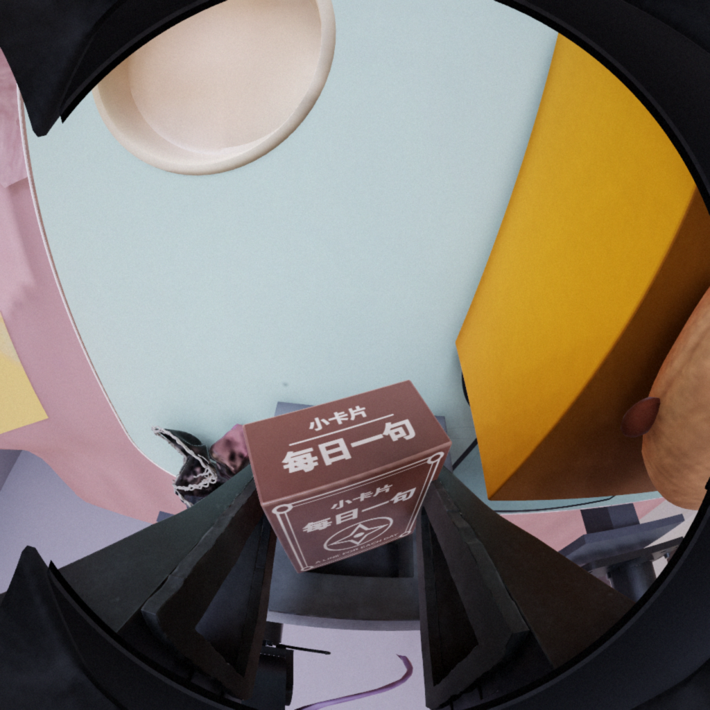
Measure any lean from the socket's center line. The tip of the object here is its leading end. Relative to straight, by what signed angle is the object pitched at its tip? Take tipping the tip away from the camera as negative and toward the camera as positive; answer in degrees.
-2°
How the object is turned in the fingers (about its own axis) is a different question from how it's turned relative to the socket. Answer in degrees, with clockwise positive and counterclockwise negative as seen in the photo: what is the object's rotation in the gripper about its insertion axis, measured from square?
-23°
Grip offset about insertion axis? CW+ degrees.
-23°
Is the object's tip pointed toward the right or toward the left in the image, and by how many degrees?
Toward the right, 4°
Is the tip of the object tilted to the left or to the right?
The tip is tilted to the right.
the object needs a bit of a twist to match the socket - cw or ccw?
cw
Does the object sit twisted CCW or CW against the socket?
It sits twisted 24° CCW.
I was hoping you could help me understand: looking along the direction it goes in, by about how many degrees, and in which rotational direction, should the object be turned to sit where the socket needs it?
24° clockwise
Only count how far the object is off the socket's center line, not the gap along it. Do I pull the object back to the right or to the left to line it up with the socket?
right
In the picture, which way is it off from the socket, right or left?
left
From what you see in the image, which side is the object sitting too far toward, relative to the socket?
The left
